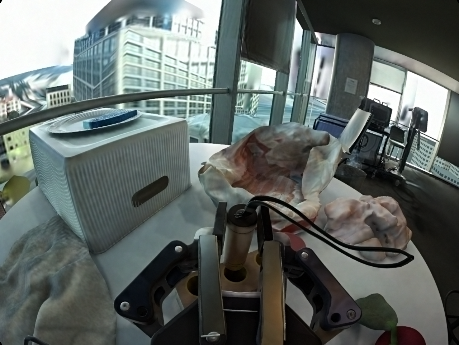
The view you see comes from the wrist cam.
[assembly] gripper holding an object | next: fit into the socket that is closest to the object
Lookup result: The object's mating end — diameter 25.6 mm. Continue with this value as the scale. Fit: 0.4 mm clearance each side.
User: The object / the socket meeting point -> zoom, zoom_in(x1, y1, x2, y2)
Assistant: zoom_in(170, 190, 300, 320)
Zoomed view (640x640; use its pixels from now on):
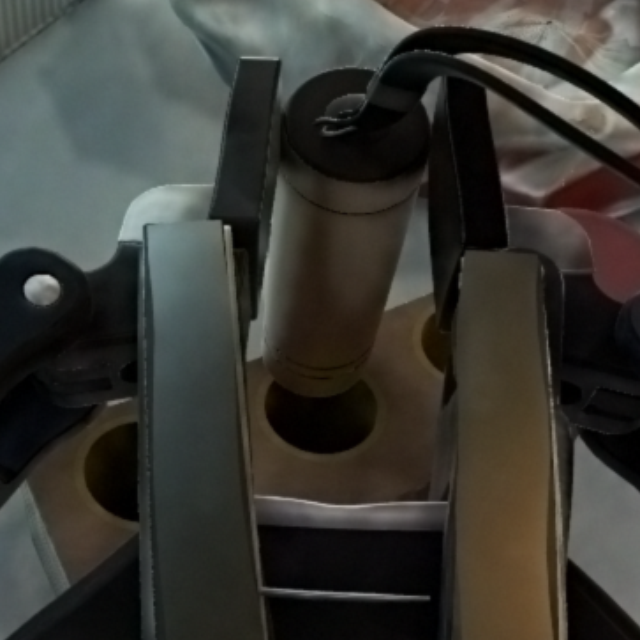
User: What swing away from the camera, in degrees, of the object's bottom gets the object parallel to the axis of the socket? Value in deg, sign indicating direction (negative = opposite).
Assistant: -12
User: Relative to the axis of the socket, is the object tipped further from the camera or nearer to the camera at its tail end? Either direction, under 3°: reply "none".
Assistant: nearer
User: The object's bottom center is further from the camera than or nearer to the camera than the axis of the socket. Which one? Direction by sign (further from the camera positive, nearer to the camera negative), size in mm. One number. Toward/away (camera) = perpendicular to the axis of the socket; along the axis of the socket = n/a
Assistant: 12
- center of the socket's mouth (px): x=321, y=406
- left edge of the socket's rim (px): x=265, y=395
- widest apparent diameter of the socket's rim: 114 px
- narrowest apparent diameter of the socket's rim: 90 px
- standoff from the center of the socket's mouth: 5 mm
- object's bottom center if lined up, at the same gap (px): x=324, y=393
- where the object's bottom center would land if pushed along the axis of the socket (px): x=312, y=363
